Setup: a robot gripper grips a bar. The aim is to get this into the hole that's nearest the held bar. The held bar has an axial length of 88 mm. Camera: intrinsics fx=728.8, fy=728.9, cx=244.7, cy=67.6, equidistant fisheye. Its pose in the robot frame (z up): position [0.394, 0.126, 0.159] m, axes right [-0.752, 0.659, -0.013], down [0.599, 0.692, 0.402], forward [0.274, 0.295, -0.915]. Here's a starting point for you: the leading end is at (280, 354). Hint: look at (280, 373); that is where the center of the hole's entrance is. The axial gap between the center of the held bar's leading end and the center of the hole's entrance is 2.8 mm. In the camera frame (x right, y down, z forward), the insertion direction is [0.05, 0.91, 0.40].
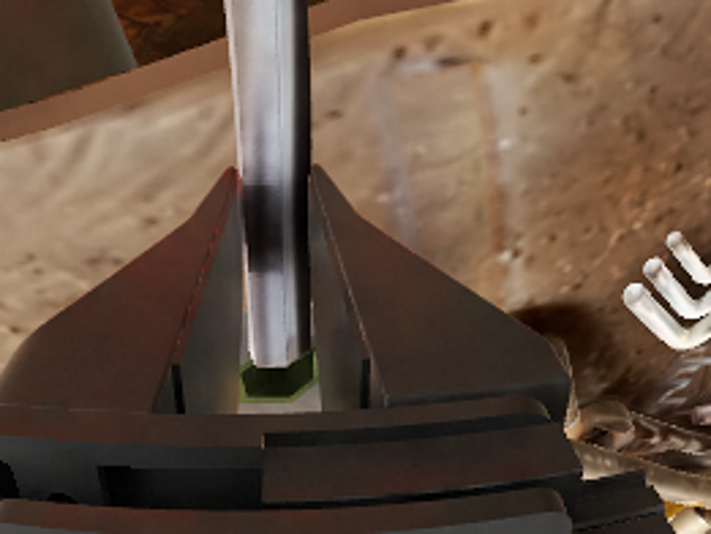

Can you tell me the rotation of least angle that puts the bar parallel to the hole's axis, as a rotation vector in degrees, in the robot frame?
[-2, 2, 0]
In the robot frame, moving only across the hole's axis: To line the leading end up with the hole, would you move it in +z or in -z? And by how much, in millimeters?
+z, 3 mm
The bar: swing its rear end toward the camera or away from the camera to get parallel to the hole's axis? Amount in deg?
toward, 3 degrees
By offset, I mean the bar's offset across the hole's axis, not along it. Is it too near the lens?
No
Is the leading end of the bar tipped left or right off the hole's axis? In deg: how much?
0 degrees
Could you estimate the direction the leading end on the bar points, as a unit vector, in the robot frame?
[0.61, 0.79, 0.05]
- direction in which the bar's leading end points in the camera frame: [0.06, 0.93, 0.35]
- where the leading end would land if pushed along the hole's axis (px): (280, 362)
